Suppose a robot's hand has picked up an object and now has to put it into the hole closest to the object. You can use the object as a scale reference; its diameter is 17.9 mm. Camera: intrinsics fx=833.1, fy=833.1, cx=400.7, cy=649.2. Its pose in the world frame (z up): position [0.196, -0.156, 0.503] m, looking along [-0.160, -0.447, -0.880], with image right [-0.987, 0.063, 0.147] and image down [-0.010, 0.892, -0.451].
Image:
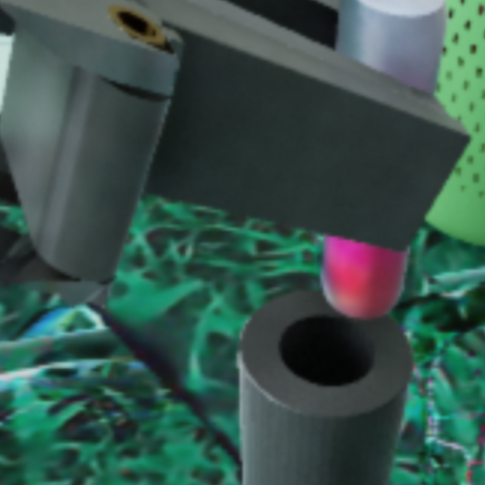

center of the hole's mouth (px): (327, 350)
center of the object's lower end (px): (360, 293)
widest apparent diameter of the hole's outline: 97 px
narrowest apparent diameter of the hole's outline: 70 px
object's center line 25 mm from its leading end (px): (373, 187)
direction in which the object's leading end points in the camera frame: [-0.14, 0.46, 0.88]
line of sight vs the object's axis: 51 degrees

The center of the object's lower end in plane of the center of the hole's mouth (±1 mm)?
no
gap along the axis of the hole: 8 mm
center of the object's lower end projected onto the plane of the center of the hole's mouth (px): (357, 323)
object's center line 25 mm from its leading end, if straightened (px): (374, 188)

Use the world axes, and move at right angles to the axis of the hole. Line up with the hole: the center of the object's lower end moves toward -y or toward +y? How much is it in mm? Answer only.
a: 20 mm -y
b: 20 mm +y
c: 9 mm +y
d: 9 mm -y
c

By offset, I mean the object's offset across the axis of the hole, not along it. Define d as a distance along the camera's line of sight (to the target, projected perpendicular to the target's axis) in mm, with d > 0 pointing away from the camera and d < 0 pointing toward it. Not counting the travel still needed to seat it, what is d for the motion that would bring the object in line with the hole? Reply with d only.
-10

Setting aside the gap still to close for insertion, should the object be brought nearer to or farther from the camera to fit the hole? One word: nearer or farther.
nearer

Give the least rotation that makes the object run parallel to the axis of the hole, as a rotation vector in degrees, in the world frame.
[0, 0, 0]

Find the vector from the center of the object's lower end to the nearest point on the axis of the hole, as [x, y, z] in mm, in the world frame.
[7.0, 9.1, 0.0]

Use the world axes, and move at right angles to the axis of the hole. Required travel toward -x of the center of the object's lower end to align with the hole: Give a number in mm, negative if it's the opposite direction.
-7

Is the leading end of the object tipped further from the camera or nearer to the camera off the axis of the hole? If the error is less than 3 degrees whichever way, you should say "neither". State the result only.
neither

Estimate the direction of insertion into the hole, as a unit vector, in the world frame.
[0.00, 0.00, -1.00]
